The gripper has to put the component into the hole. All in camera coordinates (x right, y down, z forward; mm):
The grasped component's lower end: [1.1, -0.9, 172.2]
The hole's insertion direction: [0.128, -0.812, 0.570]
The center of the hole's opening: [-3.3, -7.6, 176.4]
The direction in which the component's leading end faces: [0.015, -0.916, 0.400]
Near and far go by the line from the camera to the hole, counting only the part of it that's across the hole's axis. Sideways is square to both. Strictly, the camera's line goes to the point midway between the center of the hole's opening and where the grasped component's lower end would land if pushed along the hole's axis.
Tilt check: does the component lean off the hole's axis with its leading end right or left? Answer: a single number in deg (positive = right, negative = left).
-7.5

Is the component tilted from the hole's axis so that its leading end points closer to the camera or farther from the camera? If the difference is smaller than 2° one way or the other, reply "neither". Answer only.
closer

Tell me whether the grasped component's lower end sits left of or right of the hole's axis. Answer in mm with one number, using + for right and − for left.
5.4
